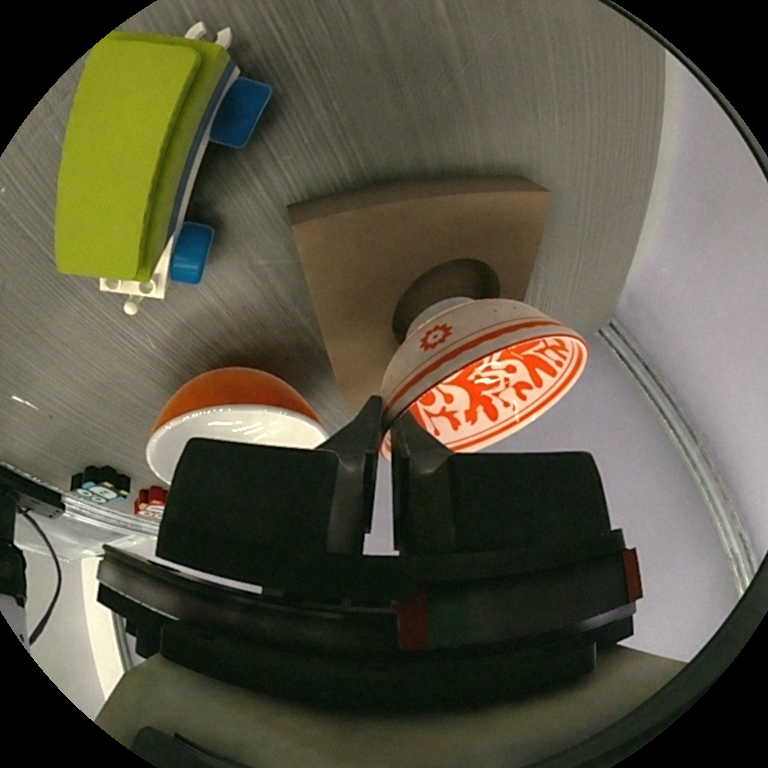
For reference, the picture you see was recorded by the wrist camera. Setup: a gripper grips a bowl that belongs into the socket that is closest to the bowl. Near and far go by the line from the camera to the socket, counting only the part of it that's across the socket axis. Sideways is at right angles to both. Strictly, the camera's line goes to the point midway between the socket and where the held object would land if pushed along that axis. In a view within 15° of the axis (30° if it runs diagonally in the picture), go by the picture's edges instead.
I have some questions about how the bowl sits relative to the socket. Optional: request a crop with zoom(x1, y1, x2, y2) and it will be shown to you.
zoom(300, 230, 570, 500)
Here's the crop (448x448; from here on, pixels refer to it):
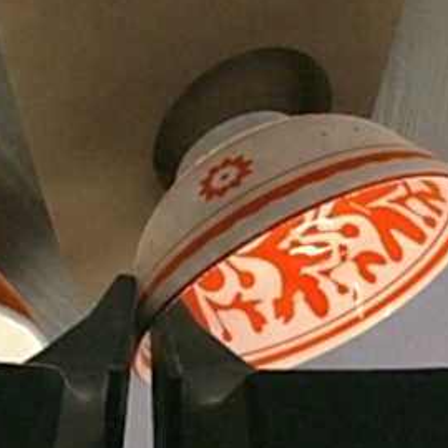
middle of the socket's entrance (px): (248, 134)
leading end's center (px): (241, 164)
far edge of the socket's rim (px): (279, 182)
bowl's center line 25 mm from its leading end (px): (271, 218)
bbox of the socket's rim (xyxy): [152, 47, 332, 206]
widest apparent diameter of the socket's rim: 200 px
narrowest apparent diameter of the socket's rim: 132 px
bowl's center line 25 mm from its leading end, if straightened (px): (275, 215)
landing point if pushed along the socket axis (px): (234, 154)
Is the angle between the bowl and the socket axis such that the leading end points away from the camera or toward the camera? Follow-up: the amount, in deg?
1° toward
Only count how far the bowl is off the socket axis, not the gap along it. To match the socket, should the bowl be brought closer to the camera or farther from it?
Closer
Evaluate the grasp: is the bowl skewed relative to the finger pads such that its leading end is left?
yes
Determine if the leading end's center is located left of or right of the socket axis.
left
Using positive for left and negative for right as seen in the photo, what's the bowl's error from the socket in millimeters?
+8.2 mm
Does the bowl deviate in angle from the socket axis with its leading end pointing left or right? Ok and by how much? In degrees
4° right
